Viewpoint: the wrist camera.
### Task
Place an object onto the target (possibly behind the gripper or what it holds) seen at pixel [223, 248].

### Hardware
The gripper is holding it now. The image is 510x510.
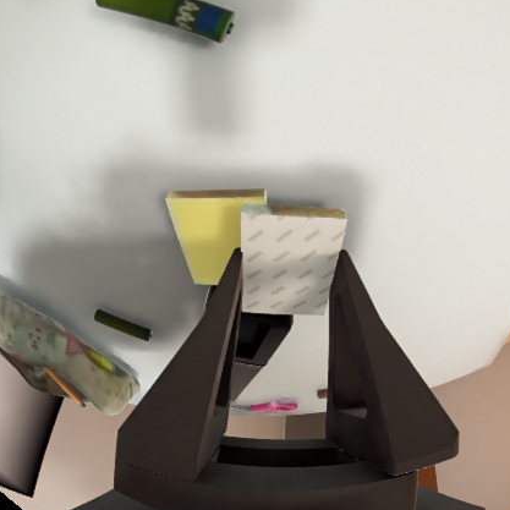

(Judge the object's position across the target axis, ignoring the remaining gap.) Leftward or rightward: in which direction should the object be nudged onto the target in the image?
Leftward
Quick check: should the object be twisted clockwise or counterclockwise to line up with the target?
counterclockwise
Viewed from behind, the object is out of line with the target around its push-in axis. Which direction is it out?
Clockwise
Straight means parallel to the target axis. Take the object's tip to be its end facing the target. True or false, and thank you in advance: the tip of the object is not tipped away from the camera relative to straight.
False
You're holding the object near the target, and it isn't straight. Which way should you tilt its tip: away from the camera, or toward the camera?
toward
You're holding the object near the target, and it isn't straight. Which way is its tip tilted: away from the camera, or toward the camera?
away
